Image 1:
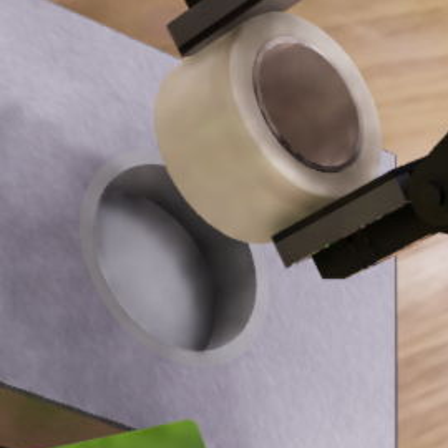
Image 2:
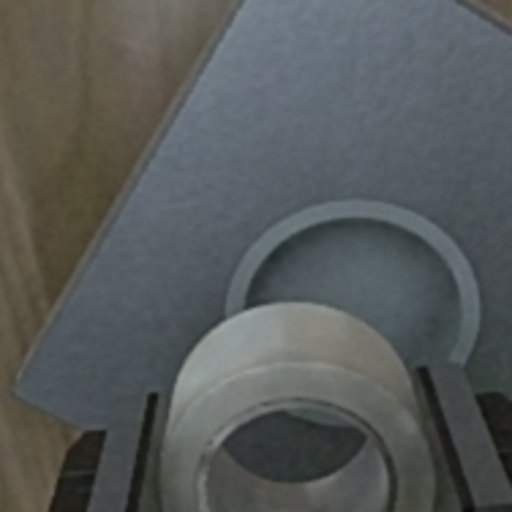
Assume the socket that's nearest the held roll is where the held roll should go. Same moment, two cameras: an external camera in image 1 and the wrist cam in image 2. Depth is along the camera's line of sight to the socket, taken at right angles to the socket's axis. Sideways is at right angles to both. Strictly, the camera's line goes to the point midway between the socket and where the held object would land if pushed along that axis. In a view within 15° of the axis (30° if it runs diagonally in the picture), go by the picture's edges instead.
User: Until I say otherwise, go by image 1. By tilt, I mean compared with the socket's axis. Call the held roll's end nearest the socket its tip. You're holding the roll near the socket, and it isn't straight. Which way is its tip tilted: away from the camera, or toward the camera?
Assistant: toward
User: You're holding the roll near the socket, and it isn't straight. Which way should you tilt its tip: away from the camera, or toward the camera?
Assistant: away
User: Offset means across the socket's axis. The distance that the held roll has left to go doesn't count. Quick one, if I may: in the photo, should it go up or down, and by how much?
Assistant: Down, 12 mm
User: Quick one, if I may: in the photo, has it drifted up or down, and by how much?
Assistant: Up, 12 mm
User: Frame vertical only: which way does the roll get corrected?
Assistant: Toward the bottom
